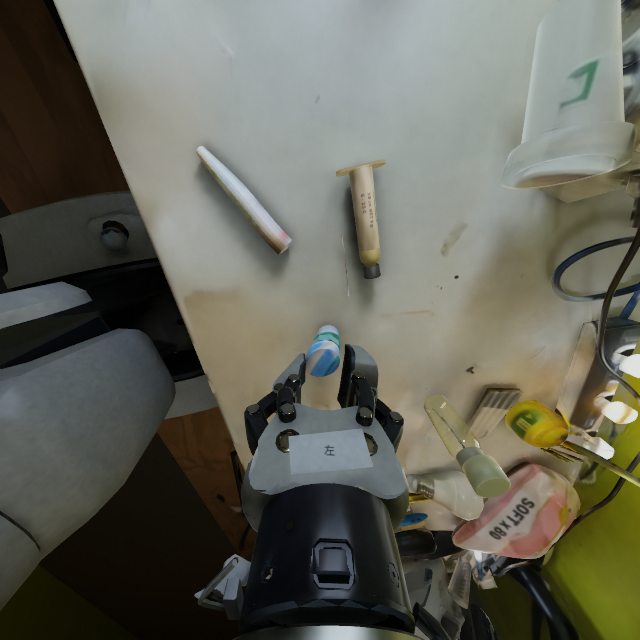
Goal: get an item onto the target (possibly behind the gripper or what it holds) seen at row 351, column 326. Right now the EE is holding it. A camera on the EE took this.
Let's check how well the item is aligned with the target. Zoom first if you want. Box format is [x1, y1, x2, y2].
[270, 300, 370, 400]
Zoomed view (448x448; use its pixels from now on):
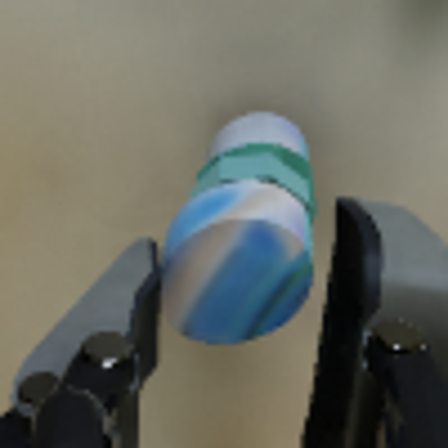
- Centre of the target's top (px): (251, 231)
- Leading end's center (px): (236, 242)
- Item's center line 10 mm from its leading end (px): (237, 272)
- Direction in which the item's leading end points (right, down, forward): [-0.01, -0.47, 0.88]
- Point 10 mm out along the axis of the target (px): (252, 256)
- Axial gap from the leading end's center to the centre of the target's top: 5.3 mm
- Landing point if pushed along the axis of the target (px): (236, 229)
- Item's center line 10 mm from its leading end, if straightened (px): (237, 268)
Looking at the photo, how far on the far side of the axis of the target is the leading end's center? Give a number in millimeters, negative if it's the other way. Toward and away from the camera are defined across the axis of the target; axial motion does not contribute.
-0.5
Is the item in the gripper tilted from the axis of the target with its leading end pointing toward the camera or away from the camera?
Toward
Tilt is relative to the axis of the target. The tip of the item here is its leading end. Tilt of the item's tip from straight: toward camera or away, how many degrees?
Toward, 5°
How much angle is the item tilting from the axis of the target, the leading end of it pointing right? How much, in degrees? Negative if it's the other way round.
0
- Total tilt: 5°
